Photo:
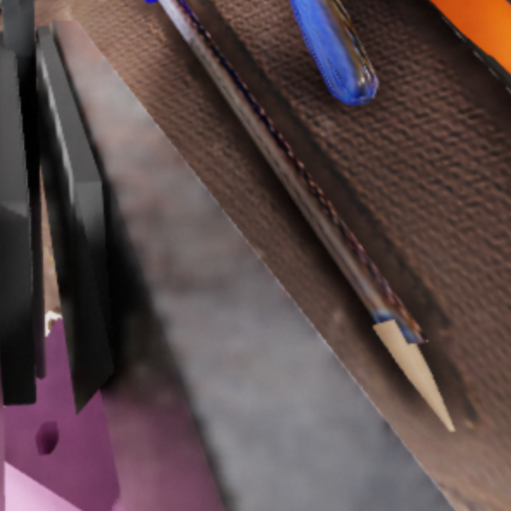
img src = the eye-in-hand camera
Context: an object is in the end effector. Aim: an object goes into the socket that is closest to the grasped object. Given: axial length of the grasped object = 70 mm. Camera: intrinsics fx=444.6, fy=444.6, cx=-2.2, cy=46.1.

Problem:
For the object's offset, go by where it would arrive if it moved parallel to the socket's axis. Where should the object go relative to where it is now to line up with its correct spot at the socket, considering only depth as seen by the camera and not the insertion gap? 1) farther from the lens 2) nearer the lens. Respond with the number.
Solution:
2
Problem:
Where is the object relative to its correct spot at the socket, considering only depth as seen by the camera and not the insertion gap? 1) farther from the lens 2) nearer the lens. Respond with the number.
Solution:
1
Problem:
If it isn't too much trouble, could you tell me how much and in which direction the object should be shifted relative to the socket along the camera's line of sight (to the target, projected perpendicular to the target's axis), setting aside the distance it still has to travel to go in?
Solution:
2 mm toward the camera
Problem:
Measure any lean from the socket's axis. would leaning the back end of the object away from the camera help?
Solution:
yes
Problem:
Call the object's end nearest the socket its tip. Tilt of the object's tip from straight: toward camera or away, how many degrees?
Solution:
Away, 2°
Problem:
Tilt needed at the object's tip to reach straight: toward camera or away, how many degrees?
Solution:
Toward, 2°
